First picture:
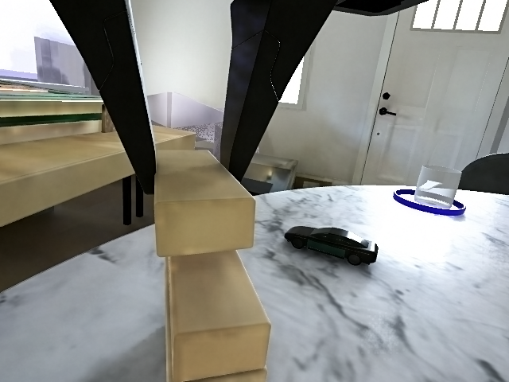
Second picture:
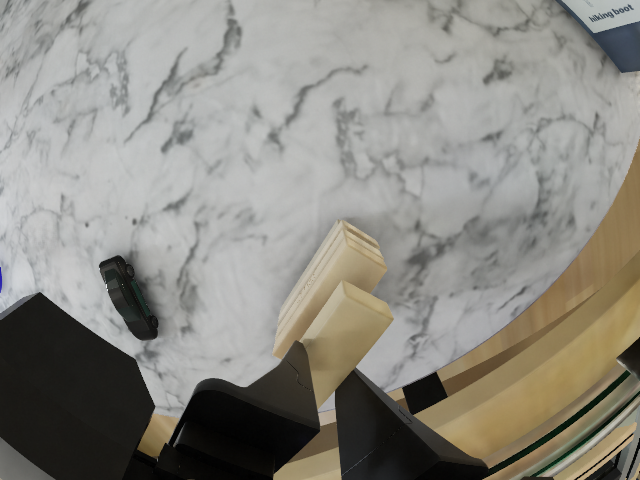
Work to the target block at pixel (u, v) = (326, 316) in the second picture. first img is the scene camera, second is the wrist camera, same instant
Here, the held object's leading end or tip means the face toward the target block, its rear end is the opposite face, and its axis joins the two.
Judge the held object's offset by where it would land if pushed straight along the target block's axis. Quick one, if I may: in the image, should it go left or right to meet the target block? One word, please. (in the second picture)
right
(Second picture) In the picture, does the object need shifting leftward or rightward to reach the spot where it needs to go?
It needs shifting rightward.
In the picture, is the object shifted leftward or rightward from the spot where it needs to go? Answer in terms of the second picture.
It's shifted leftward.
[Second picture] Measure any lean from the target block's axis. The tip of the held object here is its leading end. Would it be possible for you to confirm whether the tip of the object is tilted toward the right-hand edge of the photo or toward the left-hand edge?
It is tilted toward the left-hand edge.
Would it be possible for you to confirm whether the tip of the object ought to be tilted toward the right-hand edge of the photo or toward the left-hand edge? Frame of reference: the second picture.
It ought to be tilted toward the right-hand edge.
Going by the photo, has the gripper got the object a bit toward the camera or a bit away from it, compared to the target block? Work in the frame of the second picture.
A bit away from the camera, 12.4 mm.
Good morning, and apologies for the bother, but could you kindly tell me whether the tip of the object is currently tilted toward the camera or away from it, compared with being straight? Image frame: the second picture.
Toward
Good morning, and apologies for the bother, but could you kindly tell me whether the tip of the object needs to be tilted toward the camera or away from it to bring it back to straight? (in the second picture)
Away
